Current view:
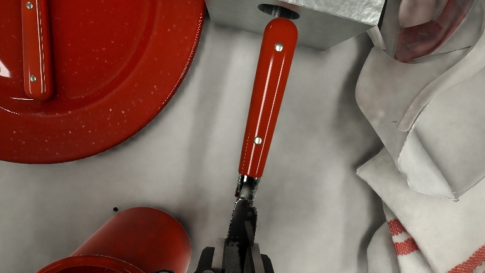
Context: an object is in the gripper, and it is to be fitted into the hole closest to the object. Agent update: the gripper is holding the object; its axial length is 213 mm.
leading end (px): [284, 18]
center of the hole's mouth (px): [278, 11]
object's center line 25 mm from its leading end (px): [273, 65]
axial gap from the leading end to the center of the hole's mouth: 0.25 cm
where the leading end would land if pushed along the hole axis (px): [285, 13]
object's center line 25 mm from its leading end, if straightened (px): [272, 65]
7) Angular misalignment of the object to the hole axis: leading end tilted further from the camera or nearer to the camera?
further
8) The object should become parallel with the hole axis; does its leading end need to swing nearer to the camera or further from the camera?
nearer
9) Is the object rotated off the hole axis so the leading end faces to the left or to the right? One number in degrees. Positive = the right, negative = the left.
-1
